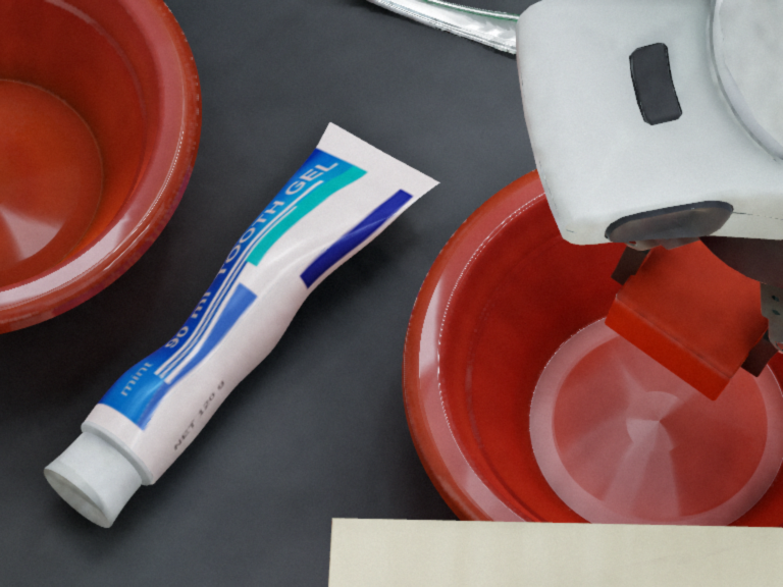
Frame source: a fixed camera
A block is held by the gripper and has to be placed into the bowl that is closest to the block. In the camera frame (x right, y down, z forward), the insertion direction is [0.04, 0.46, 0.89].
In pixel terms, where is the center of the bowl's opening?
(663, 361)

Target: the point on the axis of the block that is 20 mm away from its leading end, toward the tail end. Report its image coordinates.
(704, 296)

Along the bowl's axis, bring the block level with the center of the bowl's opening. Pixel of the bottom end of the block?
(696, 320)

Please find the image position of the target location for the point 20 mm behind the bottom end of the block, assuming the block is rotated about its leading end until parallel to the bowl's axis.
(700, 281)

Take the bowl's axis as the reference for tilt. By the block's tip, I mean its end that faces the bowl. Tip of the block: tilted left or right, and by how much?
Left by 5°

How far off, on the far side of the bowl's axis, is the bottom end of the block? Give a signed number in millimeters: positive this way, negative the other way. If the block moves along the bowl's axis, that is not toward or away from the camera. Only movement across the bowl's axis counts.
17.0

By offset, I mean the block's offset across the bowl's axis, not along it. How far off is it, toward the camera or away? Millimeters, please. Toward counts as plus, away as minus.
-17.0 mm

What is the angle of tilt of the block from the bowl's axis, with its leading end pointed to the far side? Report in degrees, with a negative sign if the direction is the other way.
15

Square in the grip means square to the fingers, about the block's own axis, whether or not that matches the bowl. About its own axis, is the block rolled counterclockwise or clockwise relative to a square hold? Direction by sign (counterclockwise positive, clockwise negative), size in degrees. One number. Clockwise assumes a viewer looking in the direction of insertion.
-1

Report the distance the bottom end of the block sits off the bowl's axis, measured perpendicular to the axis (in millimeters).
19.6 mm
